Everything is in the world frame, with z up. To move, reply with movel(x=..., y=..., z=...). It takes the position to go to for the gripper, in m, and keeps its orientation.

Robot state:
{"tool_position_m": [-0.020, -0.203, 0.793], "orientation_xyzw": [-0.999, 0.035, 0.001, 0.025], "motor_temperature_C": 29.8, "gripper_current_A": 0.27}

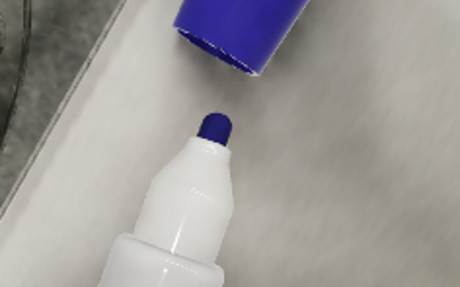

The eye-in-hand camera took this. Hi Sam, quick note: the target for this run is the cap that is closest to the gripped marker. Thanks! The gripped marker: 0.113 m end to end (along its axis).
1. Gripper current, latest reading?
0.27 A
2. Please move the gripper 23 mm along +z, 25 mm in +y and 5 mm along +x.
movel(x=-0.015, y=-0.178, z=0.816)
